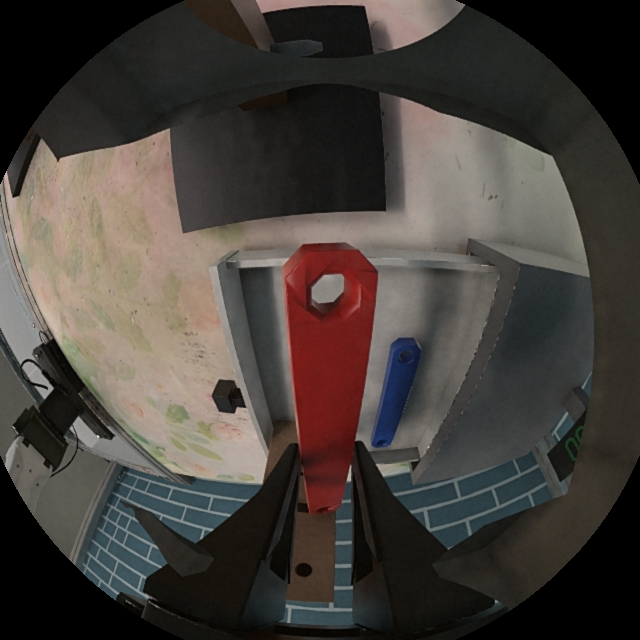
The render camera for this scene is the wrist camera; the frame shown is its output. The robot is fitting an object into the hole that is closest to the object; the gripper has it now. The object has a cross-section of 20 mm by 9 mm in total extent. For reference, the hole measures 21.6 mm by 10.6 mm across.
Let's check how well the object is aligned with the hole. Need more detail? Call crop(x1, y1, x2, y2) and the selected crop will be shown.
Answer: crop(240, 430, 370, 560)
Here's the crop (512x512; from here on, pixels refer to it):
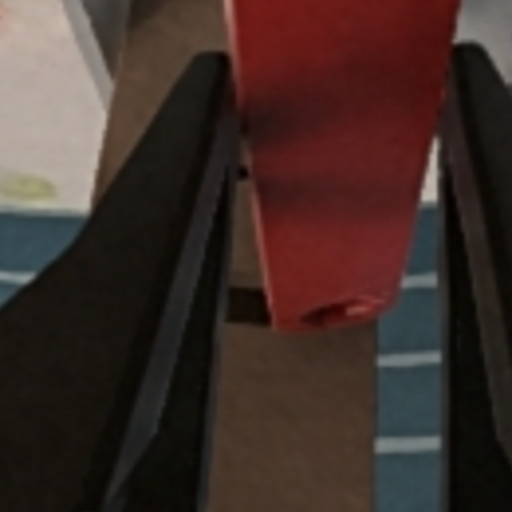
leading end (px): (329, 305)
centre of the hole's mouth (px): (269, 299)
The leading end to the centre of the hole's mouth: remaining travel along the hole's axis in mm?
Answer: Can't tell exactly at this size: roughly 1 to 20 mm. A closer look would help.
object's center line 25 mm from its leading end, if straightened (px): (328, 264)
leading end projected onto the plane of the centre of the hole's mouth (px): (330, 315)
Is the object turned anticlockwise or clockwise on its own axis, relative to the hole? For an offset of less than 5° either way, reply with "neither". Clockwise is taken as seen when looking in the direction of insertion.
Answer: anticlockwise
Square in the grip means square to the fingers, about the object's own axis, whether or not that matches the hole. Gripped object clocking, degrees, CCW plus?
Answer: +15°
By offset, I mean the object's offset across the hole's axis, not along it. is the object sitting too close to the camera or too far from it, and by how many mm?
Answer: too close to the camera, 4.6 mm
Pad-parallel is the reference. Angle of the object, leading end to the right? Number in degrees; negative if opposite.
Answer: 0
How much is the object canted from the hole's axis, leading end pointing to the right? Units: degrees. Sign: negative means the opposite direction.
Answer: -1
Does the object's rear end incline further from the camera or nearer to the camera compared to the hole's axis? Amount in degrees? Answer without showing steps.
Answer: 2° further
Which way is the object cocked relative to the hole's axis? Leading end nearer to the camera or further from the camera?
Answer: nearer
